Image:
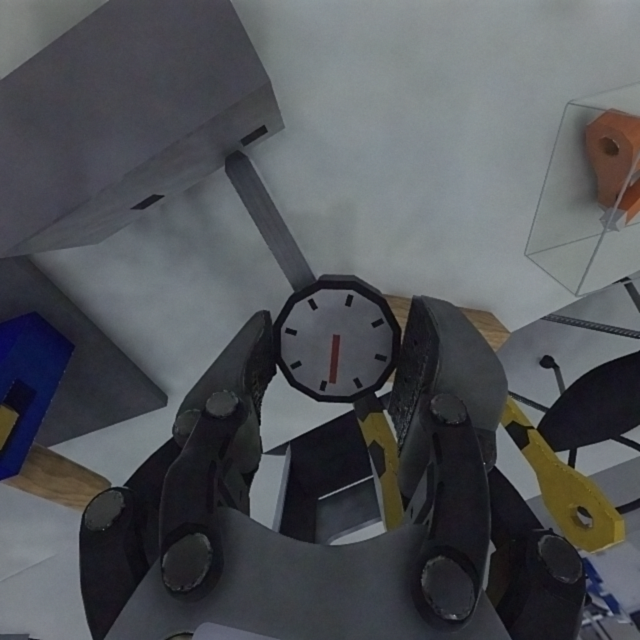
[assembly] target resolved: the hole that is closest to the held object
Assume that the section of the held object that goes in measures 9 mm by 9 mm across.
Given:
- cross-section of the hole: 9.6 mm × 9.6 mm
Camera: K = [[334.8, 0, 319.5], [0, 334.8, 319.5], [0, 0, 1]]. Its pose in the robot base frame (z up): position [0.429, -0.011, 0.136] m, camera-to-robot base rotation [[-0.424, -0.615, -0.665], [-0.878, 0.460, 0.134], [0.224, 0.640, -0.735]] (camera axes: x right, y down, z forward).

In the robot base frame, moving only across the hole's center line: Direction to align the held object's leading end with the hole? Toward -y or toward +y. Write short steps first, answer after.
Move to the right ≈ 8.7 mm, along [-0.04, -1.00, -0.08]
Move away from the viewer ≈ -5.4 mm, along [-0.44, 0.09, -0.90]
y: 8.7 × -1.0 + -5.4 × 0.09 = -9.2 mm
=> -y
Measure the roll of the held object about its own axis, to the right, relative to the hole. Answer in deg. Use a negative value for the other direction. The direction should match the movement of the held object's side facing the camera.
-3
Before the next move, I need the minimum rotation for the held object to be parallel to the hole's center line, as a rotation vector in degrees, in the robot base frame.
[0, -7, -1]
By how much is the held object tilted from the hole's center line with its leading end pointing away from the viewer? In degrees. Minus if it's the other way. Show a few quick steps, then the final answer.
Leading end at (233,155)
50 mm back along its center line: (307,284)
If it were straight, that would be at (306,283)
The difference has a component of 2.7 px toward the viewer
At about 0.46 px/mm, that's 2.7 / 0.46 = 5.9 mm
Its tail end leans asin(5.9 / 50) = 7° that way, so its leading end points away from the viewer
=> +7
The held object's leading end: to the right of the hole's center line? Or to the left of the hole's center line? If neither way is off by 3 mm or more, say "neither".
left
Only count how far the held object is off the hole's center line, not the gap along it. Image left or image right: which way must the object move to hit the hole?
Image right
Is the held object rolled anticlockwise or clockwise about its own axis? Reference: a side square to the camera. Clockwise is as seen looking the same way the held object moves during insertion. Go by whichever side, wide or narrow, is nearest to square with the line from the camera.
anticlockwise
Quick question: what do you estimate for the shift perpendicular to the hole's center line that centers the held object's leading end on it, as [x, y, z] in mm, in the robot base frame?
[2.0, -9.2, 4.2]
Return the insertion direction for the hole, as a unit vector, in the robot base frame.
[0.90, 0.00, -0.44]
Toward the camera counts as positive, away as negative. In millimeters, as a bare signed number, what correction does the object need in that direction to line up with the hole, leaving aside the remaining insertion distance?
5.4
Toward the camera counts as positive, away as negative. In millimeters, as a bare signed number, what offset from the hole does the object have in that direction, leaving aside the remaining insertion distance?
-5.4
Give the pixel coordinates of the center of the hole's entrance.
(253,136)
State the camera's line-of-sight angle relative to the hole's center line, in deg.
76
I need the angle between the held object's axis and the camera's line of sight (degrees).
70
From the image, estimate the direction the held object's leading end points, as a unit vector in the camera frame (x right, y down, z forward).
[-0.49, -0.86, -0.16]
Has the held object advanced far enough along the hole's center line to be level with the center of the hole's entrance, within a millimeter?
yes
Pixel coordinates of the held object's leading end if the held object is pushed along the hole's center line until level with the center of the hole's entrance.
(232,153)
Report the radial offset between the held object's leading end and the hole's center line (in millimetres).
10.3
